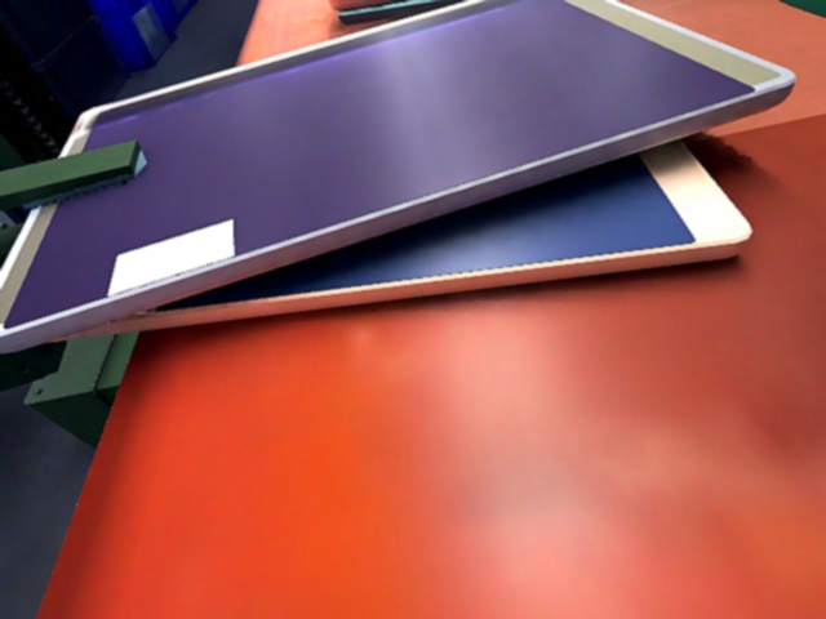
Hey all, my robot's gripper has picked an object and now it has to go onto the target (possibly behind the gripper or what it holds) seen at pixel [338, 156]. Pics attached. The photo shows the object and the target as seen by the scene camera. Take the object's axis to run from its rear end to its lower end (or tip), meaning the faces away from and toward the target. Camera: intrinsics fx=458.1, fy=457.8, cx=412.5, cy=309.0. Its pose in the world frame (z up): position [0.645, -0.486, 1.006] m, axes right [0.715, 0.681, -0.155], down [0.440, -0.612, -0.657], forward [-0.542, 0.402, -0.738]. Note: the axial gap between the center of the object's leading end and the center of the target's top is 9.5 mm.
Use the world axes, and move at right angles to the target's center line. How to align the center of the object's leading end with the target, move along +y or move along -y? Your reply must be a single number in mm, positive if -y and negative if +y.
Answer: 18

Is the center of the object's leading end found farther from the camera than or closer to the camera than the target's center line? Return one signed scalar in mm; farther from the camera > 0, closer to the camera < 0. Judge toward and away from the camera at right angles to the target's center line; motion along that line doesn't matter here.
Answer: 9

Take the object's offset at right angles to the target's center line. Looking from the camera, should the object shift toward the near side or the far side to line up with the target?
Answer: Near side

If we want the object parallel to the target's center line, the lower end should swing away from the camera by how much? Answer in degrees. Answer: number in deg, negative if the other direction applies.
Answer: 0

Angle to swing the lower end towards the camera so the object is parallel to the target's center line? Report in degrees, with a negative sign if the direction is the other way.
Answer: 0

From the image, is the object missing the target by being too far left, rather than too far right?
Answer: No

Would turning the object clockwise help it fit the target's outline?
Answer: Yes.

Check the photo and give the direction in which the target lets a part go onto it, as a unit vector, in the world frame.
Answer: [0.00, 0.00, -1.00]

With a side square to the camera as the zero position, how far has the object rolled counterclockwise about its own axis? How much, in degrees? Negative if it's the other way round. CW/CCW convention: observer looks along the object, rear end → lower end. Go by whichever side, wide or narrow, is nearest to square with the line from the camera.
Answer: 6

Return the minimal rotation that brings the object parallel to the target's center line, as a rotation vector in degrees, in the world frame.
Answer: [0, 0, 0]

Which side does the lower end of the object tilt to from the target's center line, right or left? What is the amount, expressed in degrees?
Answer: 0 degrees

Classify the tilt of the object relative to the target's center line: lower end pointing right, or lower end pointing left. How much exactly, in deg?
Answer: 0 degrees
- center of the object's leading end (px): (364, 121)
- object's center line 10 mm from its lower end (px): (358, 100)
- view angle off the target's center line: 62 degrees
